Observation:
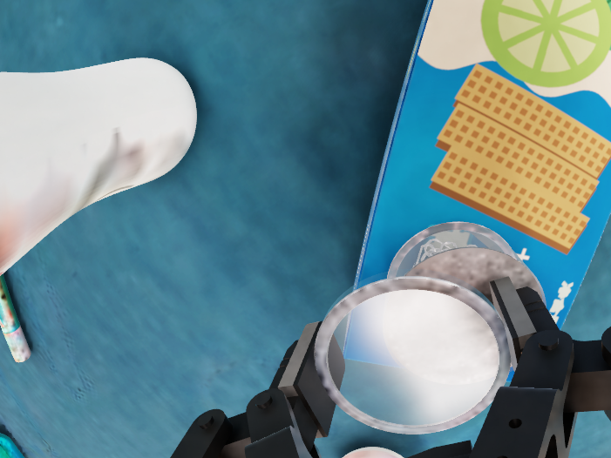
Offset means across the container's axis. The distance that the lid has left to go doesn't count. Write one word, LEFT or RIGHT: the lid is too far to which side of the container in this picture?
LEFT
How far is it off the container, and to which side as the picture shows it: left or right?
20 mm to the left
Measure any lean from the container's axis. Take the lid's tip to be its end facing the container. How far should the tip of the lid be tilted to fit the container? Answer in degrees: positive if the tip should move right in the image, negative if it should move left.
-3°
